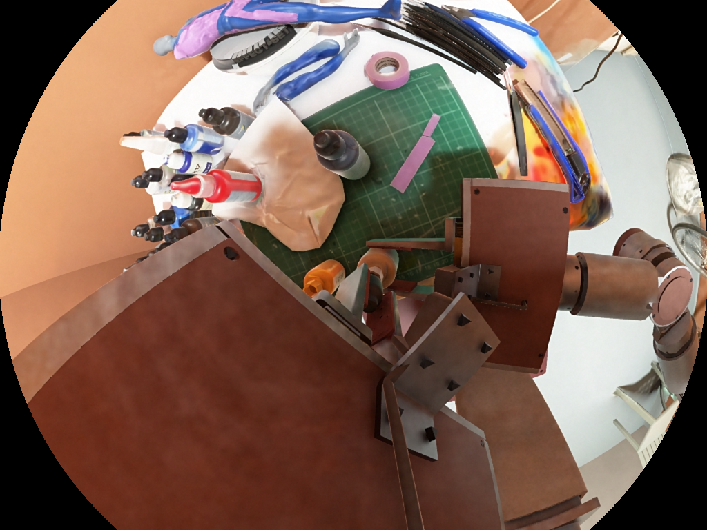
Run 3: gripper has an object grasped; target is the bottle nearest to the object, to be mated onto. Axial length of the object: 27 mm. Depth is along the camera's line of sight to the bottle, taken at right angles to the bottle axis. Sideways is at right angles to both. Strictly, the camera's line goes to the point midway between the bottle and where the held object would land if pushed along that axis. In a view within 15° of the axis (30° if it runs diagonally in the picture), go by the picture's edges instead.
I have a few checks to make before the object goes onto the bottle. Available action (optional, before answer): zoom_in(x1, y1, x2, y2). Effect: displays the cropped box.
zoom_in(310, 250, 410, 350)
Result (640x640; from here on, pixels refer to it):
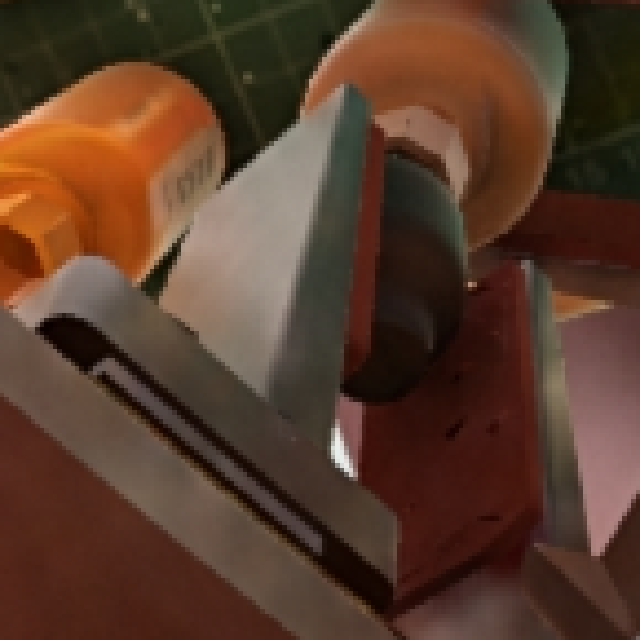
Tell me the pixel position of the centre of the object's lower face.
(374, 234)
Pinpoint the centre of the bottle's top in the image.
(394, 195)
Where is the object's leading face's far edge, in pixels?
(337, 305)
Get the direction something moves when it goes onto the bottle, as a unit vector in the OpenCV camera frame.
[0.22, -0.23, 0.95]
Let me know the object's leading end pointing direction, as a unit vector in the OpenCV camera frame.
[0.05, -0.36, 0.93]
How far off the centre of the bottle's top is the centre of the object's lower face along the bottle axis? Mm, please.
16 mm
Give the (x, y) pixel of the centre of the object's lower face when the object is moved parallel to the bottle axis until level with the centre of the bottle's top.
(395, 192)
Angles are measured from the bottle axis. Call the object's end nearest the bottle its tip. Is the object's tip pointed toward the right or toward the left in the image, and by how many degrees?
Toward the left, 11.8°
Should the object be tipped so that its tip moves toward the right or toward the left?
Its tip should move toward the right.
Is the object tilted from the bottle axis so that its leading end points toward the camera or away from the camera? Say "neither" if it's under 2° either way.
toward
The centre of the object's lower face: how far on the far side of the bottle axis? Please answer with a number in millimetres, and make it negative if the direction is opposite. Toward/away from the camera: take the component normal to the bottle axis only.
0
